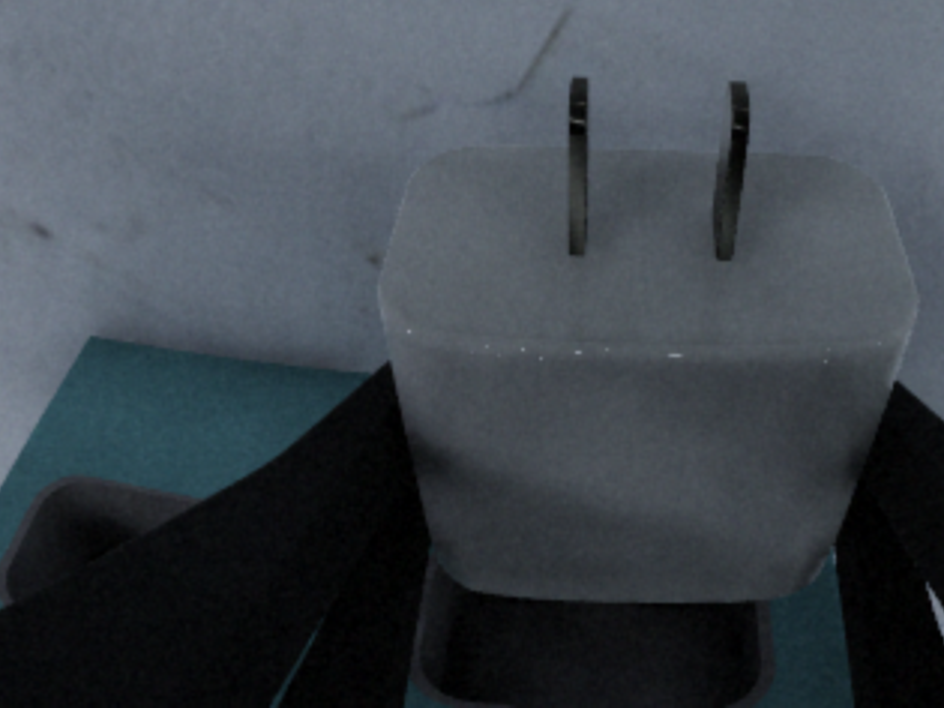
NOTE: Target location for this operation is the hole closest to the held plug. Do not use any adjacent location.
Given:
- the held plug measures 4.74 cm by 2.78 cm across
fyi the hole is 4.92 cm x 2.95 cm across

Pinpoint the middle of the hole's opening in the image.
[591, 624]
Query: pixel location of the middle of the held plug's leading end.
[631, 513]
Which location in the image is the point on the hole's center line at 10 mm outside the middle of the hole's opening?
[590, 592]
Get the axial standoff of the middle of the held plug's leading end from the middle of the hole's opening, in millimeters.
31
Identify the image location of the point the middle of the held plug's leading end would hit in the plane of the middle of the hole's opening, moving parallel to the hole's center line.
[628, 625]
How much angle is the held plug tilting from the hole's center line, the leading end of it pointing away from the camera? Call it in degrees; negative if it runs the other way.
4.1
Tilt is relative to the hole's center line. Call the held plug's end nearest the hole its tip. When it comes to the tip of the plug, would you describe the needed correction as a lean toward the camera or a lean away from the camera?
Toward
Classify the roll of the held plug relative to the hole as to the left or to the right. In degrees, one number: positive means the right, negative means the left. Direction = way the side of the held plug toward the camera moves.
0.6
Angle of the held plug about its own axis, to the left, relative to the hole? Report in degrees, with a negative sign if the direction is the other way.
-0.6
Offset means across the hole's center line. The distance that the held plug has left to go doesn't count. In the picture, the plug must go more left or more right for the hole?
More left
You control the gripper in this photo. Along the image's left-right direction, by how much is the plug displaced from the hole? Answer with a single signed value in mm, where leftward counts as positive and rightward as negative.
-5 mm
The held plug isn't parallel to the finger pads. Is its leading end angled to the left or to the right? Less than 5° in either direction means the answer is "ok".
ok
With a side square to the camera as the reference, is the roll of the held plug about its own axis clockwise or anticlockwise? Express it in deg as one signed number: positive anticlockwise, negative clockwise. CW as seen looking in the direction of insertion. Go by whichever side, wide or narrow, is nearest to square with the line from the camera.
3.1
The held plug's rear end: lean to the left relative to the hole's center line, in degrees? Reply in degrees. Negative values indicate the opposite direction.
-1.2
